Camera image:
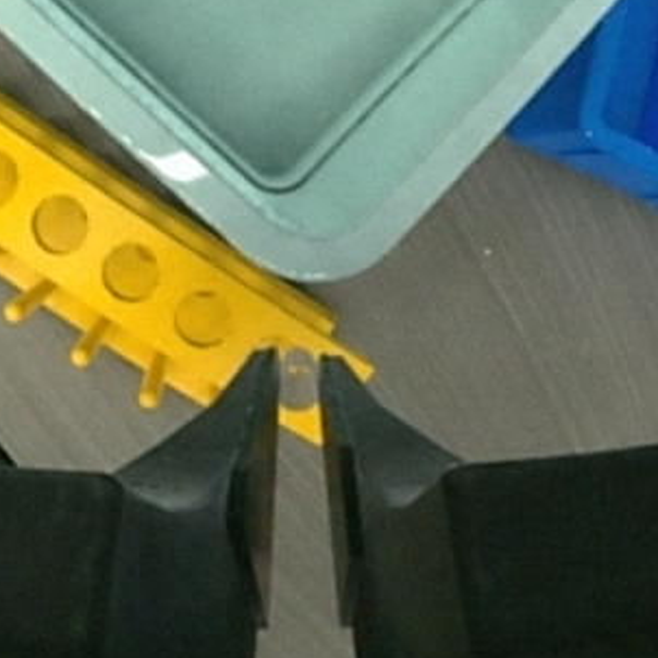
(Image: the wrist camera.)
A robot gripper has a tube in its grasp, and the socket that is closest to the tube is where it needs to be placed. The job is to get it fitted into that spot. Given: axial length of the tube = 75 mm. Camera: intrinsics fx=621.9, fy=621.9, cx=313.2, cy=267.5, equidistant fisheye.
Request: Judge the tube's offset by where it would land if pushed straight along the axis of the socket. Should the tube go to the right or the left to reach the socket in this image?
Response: The left
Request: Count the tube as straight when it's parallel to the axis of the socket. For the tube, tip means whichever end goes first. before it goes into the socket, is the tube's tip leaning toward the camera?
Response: no
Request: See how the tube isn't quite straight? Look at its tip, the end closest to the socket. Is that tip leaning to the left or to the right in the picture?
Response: Right
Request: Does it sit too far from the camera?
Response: No.
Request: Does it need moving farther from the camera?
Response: Yes.
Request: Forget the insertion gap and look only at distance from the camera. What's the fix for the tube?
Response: Move it away from the camera.
